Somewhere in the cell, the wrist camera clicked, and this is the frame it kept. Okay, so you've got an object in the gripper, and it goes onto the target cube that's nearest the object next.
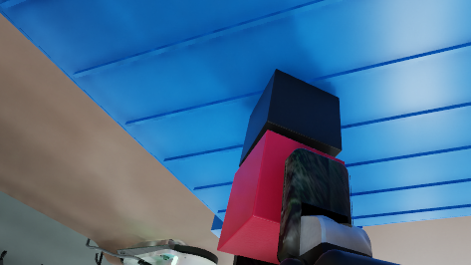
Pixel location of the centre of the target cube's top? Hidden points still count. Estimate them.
[288, 159]

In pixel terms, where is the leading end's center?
[287, 167]

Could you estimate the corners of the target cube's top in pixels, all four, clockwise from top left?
[266, 120], [343, 150], [304, 189], [237, 167]

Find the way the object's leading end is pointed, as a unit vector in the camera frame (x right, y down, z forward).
[0.05, -0.78, 0.63]

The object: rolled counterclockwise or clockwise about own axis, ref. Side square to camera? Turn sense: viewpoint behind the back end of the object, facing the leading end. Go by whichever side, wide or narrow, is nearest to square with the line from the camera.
Clockwise

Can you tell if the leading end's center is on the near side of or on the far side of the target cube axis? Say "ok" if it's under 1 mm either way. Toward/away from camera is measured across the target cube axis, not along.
Near side

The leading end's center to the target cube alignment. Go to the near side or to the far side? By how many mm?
Far side, 2.5 mm

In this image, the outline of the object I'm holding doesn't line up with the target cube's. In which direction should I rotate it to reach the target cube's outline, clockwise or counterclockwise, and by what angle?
Counterclockwise, 2°.
